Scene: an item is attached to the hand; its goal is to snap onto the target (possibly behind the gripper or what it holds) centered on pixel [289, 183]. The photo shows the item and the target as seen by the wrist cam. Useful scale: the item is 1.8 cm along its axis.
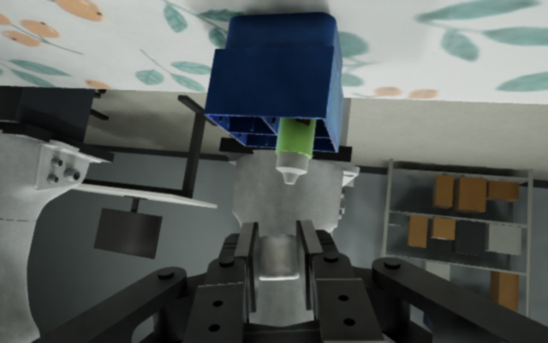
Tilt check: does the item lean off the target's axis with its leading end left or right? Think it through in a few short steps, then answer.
Leading end at [277, 237]
10 mm back along its center line: [278, 259]
If it were straight, that would be at [274, 259]
The difference has a component of 3.9 px right
At about 2.21 px/mm, that's 3.9 / 2.21 = 1.8 mm
Its back end leans asin(1.8 / 10) = 10° that way, so its leading end points left
Answer: Left

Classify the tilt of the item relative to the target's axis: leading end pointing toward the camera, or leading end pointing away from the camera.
Away
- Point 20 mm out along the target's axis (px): [284, 225]
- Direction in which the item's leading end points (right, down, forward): [-0.04, -0.94, 0.33]
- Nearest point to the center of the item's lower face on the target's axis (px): [282, 238]
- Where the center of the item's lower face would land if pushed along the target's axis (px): [284, 181]
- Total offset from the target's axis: 3.9 mm
